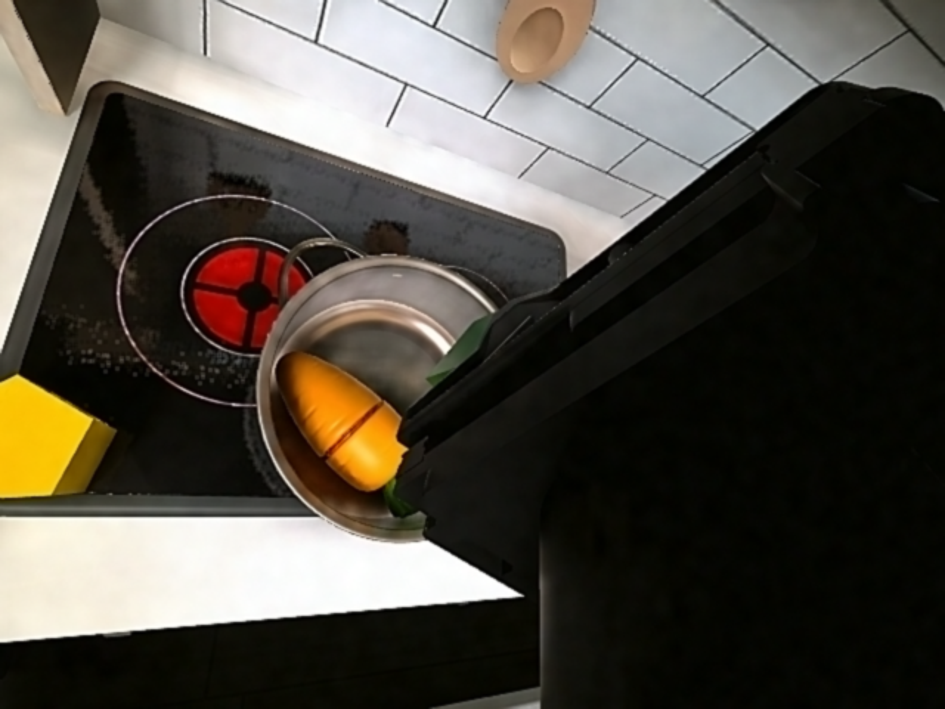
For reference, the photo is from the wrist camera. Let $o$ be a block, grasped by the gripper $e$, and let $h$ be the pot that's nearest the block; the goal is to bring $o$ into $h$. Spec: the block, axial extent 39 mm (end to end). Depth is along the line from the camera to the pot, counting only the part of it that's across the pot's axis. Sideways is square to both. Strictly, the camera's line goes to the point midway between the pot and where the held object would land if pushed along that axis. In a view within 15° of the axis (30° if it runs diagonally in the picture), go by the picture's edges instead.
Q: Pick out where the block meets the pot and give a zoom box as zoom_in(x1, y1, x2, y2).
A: zoom_in(210, 199, 720, 709)
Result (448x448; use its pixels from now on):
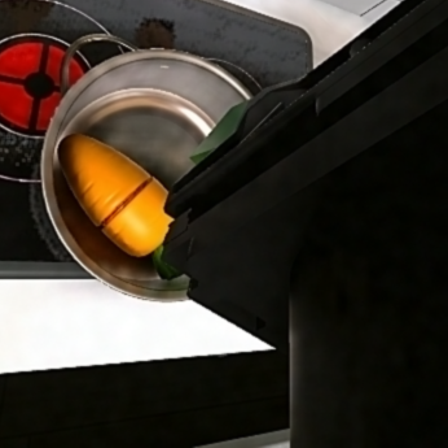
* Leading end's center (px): (228,150)
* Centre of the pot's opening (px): (180,166)
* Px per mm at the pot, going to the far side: 1.9
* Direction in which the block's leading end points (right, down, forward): [-0.55, 0.20, 0.81]
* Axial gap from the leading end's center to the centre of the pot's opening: 9.3 mm
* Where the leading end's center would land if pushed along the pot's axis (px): (220,154)
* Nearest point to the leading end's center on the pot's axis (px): (187,162)
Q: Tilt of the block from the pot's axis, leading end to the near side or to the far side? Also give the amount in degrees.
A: 4° to the near side
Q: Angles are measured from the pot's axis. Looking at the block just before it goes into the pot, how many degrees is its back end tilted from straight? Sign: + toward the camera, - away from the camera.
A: -4°
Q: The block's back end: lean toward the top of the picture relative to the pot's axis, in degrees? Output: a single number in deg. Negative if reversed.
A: -4
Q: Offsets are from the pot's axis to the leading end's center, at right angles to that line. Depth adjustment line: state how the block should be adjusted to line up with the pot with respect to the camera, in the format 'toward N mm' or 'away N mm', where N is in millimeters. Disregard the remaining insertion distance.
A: toward 23.1 mm
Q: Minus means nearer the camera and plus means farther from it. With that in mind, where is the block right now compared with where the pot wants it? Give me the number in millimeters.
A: +23.1 mm
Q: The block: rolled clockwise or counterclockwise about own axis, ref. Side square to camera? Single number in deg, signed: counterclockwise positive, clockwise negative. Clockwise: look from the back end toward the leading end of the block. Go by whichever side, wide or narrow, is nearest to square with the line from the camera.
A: 29
